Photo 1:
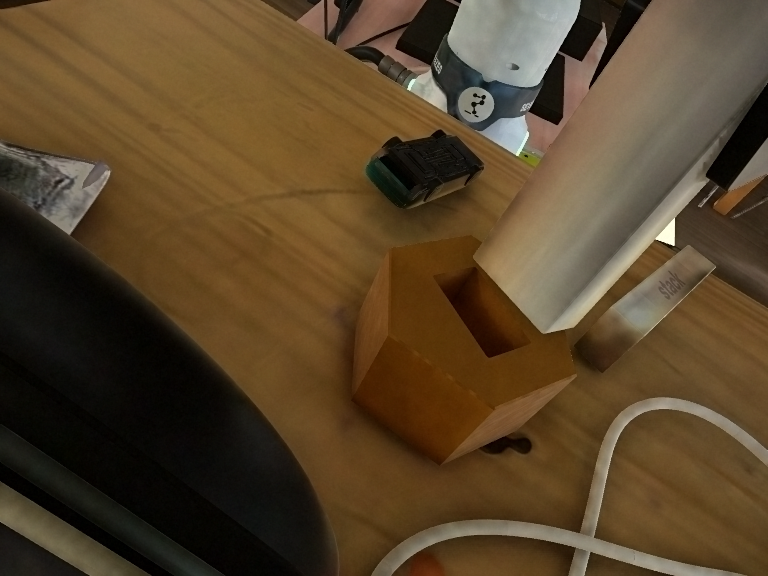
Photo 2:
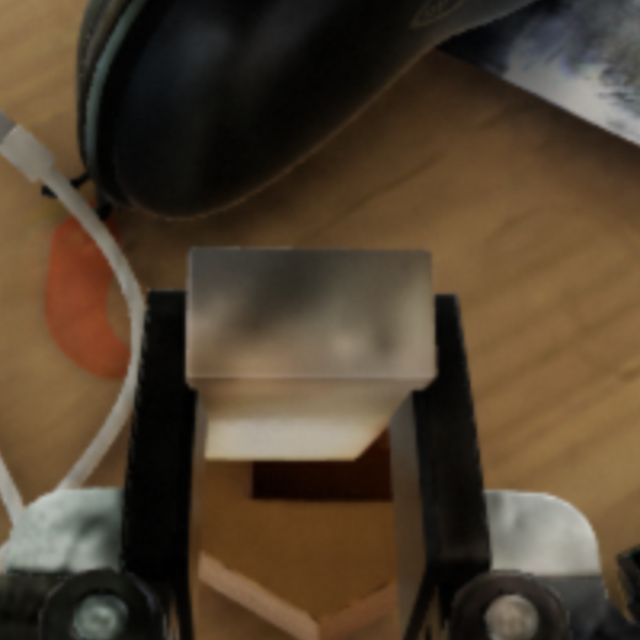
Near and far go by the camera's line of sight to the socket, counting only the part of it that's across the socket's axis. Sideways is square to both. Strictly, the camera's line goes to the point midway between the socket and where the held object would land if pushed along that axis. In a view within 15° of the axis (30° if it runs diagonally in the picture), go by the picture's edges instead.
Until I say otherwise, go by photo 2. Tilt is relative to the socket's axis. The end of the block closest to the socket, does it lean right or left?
It leans left.

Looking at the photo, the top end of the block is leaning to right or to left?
right

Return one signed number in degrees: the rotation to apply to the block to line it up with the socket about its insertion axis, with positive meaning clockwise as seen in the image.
2

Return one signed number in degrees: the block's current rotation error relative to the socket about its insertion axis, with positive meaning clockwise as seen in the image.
-2

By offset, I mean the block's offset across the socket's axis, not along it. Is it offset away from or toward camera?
Away

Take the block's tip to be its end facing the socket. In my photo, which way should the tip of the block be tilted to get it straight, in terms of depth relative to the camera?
Toward the camera

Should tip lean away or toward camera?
toward

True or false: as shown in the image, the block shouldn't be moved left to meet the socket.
True
